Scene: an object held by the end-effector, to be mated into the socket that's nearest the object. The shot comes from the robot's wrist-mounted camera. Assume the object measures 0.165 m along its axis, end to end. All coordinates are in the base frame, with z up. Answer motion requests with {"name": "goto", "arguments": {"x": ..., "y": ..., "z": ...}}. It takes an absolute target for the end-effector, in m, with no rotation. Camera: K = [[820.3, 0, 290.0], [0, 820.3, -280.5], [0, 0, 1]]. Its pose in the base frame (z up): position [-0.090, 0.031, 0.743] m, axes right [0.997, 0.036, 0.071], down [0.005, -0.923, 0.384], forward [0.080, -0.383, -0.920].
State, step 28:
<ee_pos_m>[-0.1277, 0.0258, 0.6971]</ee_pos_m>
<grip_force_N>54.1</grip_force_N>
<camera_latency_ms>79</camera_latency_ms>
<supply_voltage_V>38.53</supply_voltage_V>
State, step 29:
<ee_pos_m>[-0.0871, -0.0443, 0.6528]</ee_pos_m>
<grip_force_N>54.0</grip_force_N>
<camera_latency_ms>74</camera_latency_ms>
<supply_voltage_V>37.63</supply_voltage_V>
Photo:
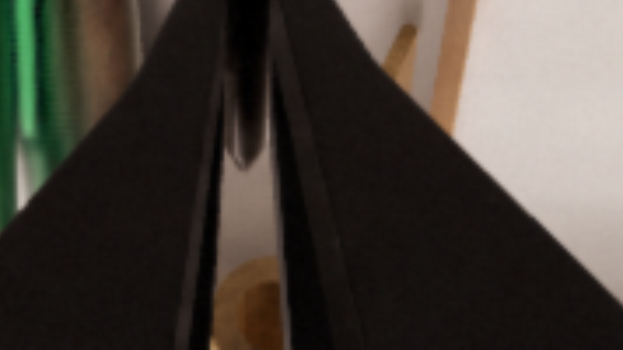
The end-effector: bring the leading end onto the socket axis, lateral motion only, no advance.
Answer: {"name": "goto", "arguments": {"x": -0.0832, "y": -0.0443, "z": 0.6598}}
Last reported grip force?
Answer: 54.0 N
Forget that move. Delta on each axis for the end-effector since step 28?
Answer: [0.0406, -0.0701, -0.0443]
